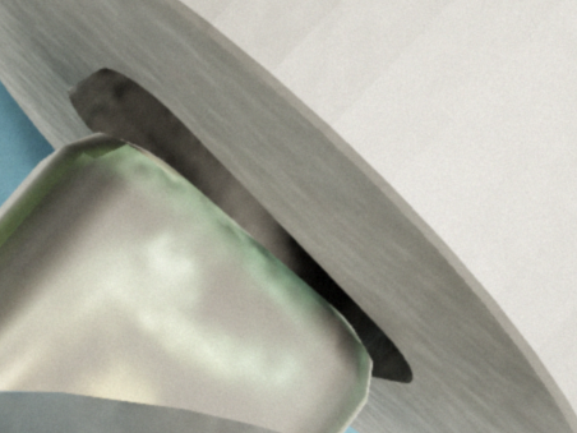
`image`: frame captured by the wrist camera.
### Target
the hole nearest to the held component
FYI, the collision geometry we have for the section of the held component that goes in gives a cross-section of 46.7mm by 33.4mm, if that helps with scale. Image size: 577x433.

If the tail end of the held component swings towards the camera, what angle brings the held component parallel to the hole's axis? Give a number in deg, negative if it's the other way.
-1
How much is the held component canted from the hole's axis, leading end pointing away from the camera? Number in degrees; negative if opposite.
1
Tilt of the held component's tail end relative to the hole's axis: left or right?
Right
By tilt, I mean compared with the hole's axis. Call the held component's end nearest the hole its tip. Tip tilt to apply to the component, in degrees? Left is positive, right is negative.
-5°
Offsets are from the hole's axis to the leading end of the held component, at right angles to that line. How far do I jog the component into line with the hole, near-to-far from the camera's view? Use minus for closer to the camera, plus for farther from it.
+3.8 mm
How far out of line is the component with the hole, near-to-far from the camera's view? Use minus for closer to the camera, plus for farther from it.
-3.8 mm
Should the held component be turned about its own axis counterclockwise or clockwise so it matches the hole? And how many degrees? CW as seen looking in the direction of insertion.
2° clockwise
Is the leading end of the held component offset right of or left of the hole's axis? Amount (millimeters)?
0.5 mm right
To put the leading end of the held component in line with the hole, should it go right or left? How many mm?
0.5 mm left
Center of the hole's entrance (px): (231, 229)
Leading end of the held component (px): (219, 247)
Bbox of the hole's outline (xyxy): [57, 56, 440, 390]
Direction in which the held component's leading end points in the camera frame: [0.63, -0.76, 0.17]
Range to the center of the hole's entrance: 18.1 cm
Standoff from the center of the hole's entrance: 3.4 mm
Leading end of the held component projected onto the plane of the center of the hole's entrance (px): (238, 227)
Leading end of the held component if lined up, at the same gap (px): (212, 249)
